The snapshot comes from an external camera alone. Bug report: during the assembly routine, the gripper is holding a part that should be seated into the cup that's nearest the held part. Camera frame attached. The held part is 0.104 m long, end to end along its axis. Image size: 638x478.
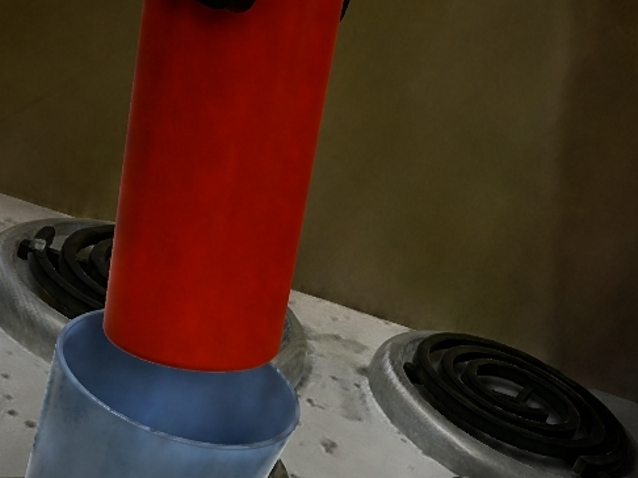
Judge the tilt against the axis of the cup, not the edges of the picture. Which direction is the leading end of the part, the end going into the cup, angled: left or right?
right

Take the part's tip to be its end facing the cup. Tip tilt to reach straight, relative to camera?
6° away from the camera.

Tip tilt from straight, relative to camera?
6° toward the camera.

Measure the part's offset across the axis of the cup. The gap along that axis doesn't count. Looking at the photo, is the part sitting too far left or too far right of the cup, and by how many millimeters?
Too far left, 0.6 mm

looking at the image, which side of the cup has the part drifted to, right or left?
left

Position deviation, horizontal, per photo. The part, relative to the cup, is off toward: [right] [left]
Left
